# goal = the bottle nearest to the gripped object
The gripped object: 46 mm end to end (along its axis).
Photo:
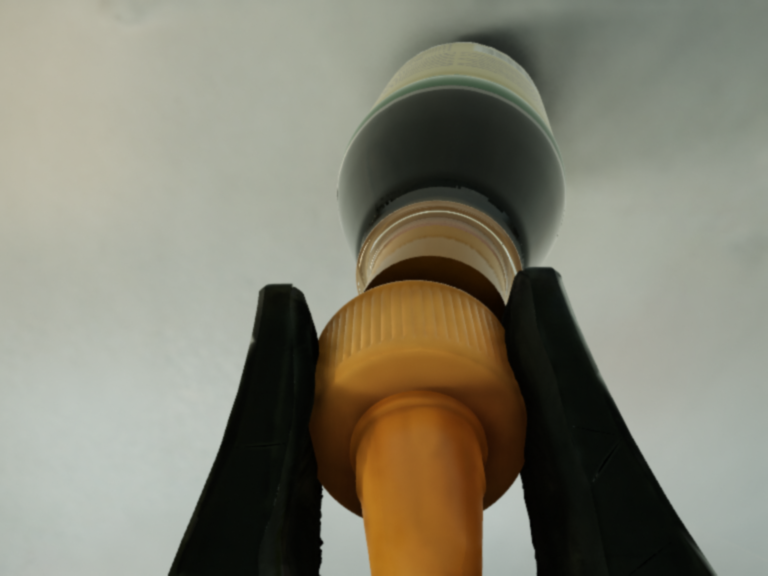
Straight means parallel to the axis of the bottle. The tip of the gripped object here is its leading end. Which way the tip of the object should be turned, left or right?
It should be turned to the right.
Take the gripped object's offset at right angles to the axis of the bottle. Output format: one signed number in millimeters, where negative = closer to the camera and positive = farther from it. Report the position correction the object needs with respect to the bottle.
-2.7
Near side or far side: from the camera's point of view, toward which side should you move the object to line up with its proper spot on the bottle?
Near side
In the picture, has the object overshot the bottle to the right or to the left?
It has overshot to the left.
